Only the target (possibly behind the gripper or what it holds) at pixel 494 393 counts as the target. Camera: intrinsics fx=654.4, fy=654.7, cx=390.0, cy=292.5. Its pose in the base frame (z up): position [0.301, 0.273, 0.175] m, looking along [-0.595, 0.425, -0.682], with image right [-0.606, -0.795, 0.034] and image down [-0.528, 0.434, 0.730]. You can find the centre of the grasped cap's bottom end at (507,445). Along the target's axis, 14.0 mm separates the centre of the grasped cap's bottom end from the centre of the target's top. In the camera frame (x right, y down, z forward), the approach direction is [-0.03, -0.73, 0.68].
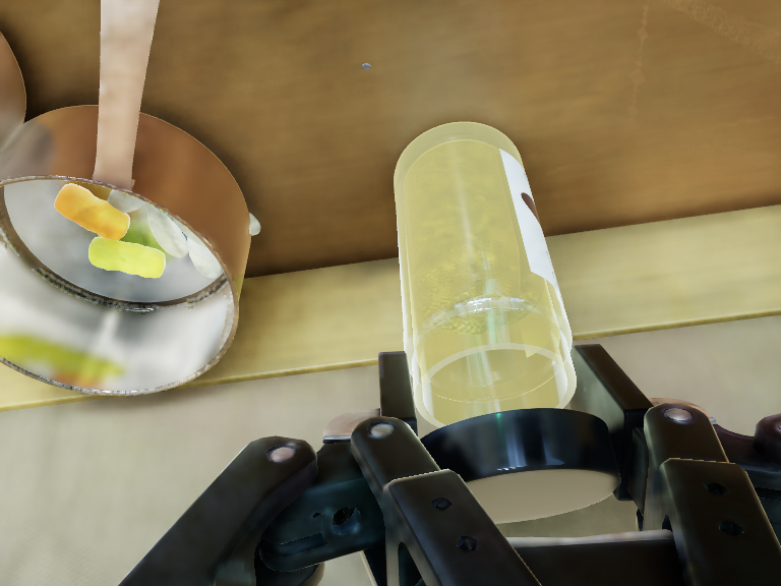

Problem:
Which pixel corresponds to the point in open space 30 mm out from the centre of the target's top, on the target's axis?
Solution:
(515,514)

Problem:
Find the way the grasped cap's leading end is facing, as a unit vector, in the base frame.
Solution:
[0.18, -0.08, -0.98]

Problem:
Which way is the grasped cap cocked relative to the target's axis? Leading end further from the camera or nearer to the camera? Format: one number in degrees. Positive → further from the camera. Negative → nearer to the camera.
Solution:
-11

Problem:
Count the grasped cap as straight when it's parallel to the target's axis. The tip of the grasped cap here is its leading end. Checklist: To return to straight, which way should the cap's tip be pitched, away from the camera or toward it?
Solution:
The tip should be pitched 11° away from the camera.

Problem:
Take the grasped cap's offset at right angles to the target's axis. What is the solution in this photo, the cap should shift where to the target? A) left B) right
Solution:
A

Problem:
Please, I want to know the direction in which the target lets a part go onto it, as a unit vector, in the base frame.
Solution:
[0.00, 0.00, -1.00]

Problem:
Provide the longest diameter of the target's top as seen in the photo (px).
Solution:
164 px

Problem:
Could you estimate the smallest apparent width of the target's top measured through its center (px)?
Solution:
91 px

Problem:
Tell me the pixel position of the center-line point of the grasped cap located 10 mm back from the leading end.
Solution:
(515,490)

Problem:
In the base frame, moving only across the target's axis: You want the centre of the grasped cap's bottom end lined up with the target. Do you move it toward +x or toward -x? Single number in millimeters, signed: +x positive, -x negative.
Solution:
0.3

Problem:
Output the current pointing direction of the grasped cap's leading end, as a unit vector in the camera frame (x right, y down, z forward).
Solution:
[-0.08, -0.85, 0.53]

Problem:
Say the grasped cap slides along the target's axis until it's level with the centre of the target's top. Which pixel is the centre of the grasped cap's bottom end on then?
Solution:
(497,393)

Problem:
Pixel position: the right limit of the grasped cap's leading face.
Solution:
(607,430)

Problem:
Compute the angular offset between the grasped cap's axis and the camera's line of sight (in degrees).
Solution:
72°

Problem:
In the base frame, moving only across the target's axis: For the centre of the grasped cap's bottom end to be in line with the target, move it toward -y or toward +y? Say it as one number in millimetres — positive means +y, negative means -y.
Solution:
0.6

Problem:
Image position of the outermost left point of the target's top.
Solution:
(414,405)
